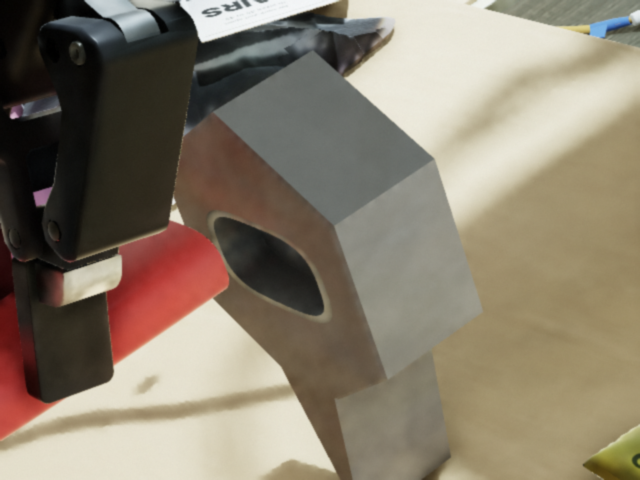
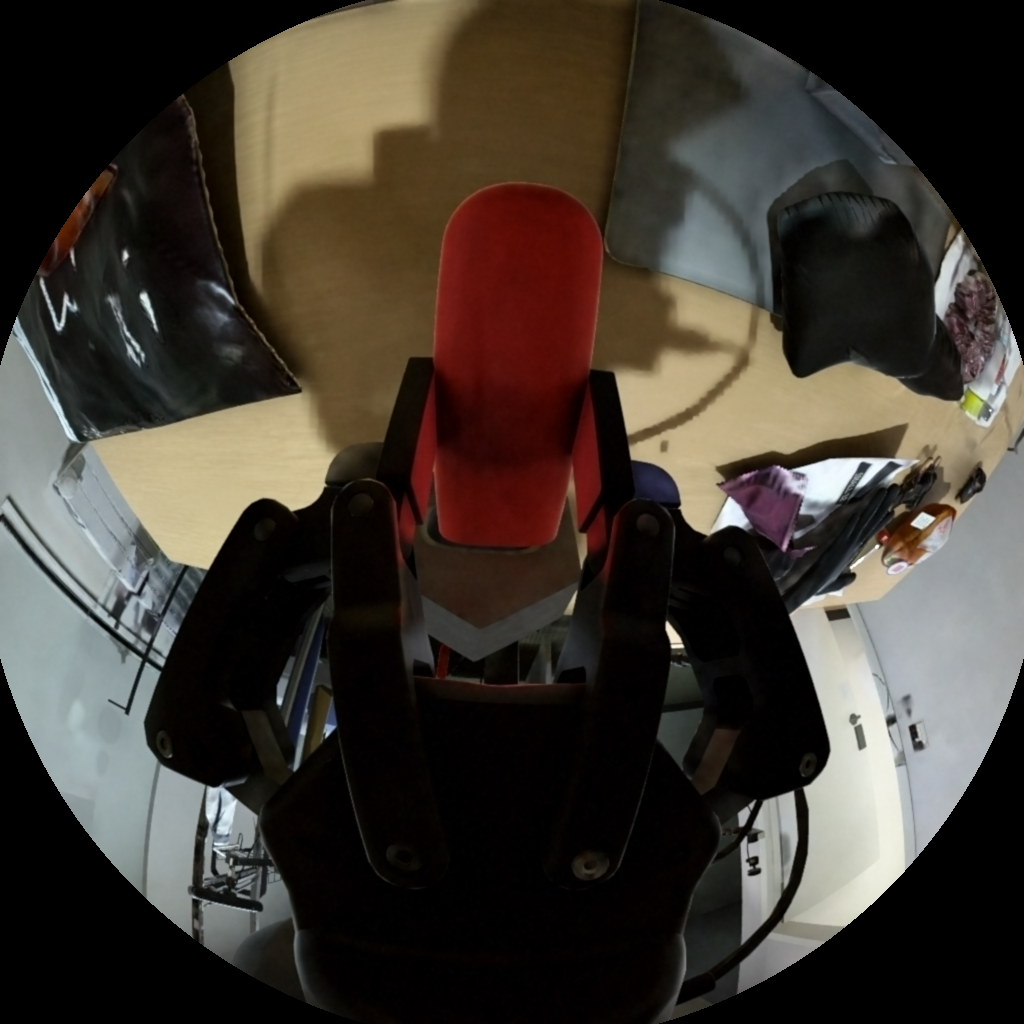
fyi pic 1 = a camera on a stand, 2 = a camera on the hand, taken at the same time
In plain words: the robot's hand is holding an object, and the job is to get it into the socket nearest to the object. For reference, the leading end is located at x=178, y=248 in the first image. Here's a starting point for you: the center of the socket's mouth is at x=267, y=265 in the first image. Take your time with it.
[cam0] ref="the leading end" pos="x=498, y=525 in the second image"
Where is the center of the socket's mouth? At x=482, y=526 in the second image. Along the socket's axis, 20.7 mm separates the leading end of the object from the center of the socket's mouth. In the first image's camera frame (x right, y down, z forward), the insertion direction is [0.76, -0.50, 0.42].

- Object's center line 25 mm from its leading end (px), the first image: x=106, y=298
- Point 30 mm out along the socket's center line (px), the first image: x=180, y=323
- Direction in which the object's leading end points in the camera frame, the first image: [0.71, -0.51, 0.48]
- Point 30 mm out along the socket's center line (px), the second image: x=489, y=473
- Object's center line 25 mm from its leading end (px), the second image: x=502, y=472
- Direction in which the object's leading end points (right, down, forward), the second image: [-0.08, 0.68, 0.73]
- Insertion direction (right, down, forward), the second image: [-0.15, 0.68, 0.72]
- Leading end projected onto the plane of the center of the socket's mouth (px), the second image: x=492, y=559
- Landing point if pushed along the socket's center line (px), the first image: x=239, y=209
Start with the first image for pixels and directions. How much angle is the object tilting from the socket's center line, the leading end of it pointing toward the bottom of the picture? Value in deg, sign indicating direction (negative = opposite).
-1.6
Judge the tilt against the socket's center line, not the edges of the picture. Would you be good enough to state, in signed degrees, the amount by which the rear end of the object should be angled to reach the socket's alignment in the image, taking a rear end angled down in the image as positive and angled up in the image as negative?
-1.6°
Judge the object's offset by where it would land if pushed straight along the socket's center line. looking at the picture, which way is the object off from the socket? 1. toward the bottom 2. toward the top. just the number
2
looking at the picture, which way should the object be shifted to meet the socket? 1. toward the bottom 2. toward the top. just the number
1
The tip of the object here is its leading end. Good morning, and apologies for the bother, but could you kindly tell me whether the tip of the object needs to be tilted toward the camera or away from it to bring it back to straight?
Toward
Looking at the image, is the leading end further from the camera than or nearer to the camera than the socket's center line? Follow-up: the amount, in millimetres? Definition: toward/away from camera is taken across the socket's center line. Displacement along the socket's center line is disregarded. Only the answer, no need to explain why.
4.9 mm nearer
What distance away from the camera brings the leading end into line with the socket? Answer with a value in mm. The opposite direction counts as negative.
4.9
